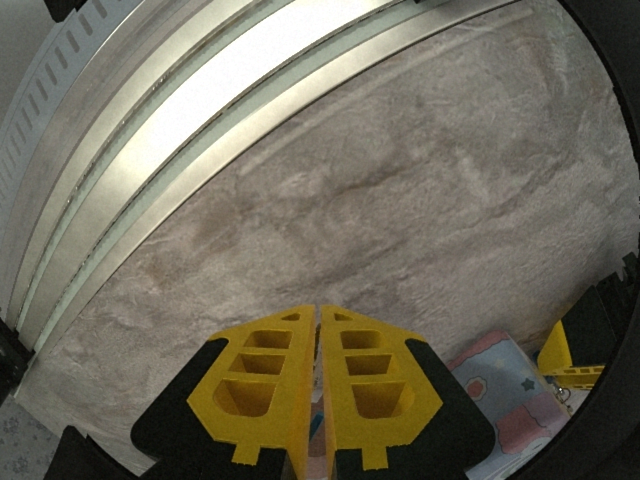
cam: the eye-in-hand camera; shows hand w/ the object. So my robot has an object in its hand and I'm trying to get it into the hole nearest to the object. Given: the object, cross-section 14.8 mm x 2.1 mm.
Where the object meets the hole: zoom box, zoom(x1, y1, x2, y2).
zoom(220, 290, 390, 460)
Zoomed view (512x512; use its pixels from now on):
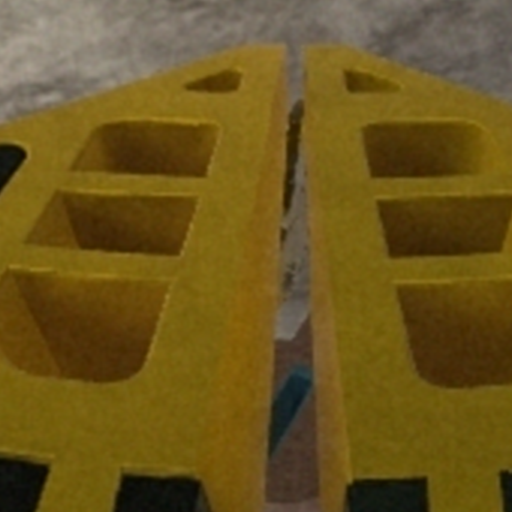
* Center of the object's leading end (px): (279, 300)
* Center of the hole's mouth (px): (279, 417)
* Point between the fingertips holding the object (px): (295, 80)
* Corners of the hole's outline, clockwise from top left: (291, 372), (314, 381), (266, 464), (242, 453)
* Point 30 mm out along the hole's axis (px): (274, 314)
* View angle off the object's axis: 49.1 degrees
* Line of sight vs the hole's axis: 27.0 degrees
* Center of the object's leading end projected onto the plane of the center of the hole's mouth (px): (282, 386)
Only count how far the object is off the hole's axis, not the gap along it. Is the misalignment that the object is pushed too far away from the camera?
Yes
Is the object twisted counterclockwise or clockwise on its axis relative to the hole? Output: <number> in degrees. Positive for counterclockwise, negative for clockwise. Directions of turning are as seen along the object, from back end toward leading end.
4.0
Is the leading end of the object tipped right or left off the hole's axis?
Left
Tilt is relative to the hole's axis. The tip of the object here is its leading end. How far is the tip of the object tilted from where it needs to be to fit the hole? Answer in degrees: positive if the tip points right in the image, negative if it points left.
-6.6°
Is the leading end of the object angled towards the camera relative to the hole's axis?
Yes
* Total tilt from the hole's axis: 15.3 degrees
